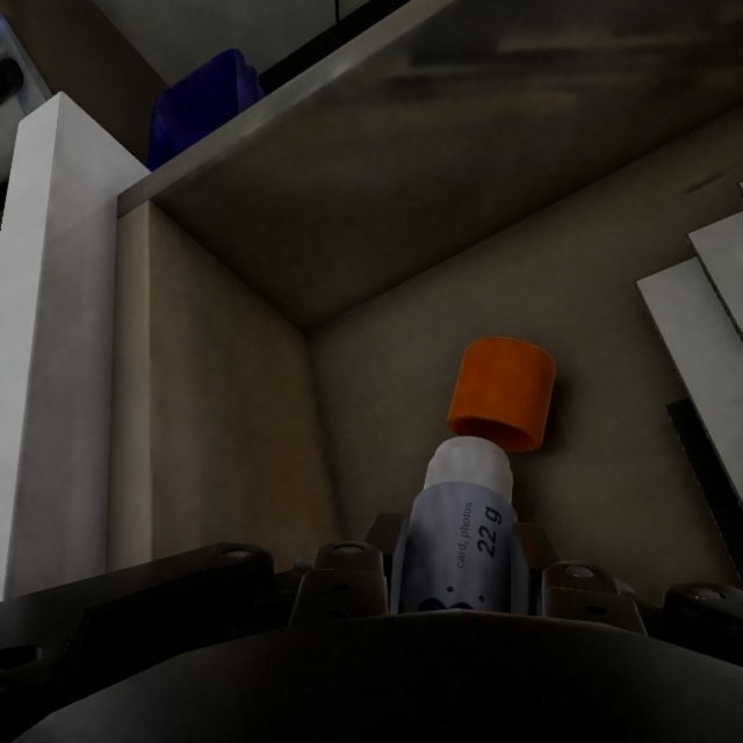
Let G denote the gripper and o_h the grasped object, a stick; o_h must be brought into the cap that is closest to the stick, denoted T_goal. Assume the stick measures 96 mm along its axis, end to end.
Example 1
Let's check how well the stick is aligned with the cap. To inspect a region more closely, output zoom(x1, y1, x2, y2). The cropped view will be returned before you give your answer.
zoom(310, 400, 620, 710)
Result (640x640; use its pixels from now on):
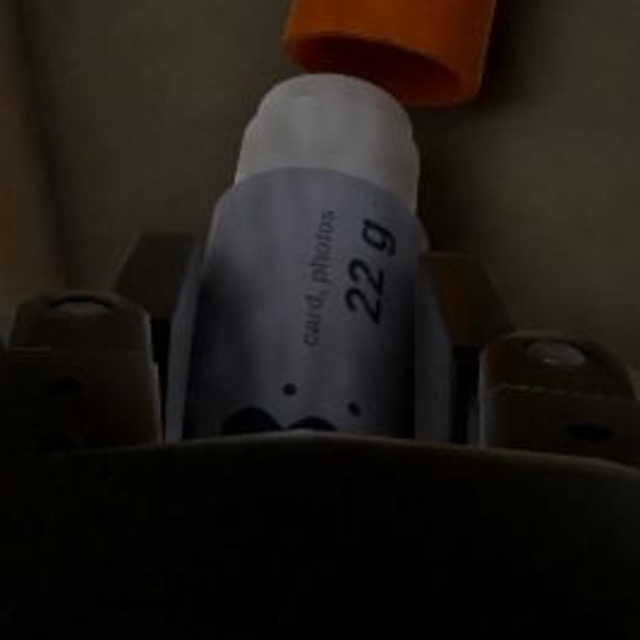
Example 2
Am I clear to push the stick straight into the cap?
Not yet. Swing the stick's tail end 4 degrees left and 26 degrees to the far side, pivoting on its leading end. Shift the stick 4.1 mm right. Then slide it straight in.
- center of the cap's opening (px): [378, 71]
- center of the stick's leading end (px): [333, 127]
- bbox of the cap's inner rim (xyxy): [291, 36, 466, 103]
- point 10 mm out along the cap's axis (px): [362, 141]
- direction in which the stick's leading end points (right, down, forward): [0.21, -0.65, 0.73]
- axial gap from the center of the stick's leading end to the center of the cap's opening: 9.1 mm
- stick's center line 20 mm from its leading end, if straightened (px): [299, 274]
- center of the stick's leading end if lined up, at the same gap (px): [363, 134]
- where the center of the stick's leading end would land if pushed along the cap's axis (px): [348, 64]
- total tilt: 27 degrees
